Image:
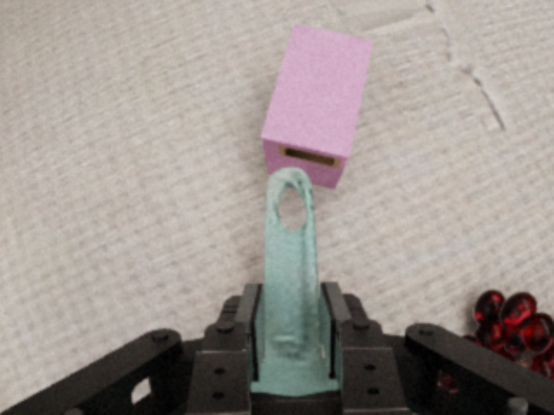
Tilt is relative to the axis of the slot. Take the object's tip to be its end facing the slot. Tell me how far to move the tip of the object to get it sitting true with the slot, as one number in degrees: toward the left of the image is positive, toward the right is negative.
-15°

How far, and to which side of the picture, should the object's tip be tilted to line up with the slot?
15° to the right

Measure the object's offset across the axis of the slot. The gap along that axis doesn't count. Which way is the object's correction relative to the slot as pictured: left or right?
Right
